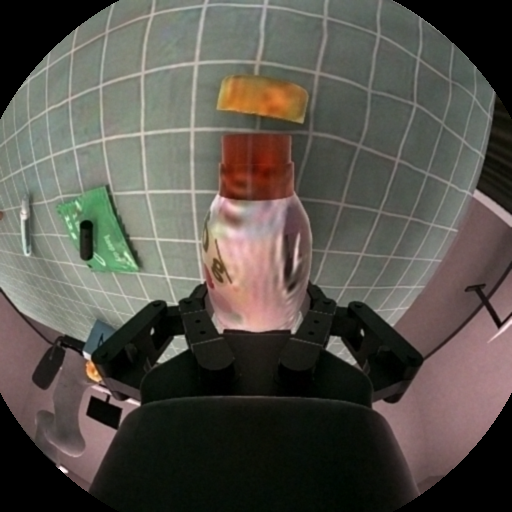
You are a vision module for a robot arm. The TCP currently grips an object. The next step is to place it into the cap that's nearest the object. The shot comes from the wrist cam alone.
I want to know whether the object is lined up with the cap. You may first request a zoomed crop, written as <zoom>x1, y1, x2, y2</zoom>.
<zoom>90, 90, 340, 340</zoom>
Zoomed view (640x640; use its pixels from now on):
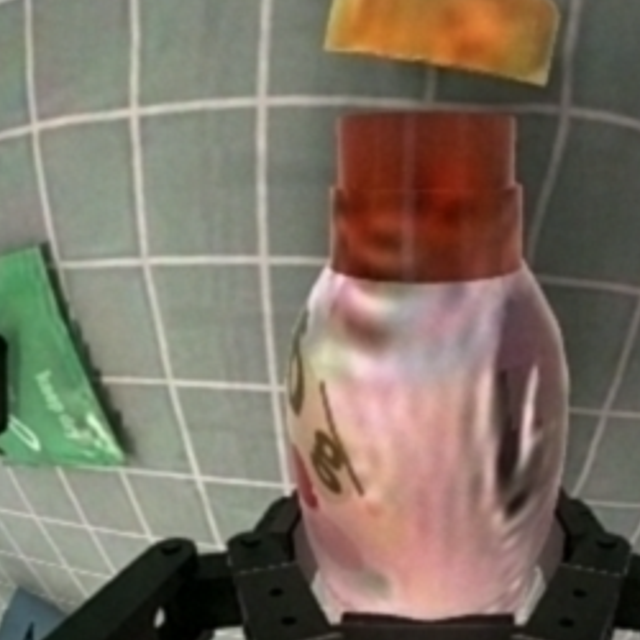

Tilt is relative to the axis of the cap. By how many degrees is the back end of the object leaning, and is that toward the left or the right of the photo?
10°, toward the right.

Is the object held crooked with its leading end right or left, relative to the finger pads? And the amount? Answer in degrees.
left, 1°

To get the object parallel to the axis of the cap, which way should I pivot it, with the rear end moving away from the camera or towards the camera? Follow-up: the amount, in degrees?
away, 8°

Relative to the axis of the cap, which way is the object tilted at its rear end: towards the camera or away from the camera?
towards
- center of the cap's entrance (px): [435, 62]
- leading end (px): [426, 113]
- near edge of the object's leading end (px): [424, 107]
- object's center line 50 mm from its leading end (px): [428, 345]
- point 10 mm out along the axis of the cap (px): [426, 109]
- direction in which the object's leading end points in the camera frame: [-0.01, -0.86, -0.52]
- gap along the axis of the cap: 11 mm
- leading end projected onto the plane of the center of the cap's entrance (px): [435, 62]
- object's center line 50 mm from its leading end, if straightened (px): [391, 330]
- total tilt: 13°
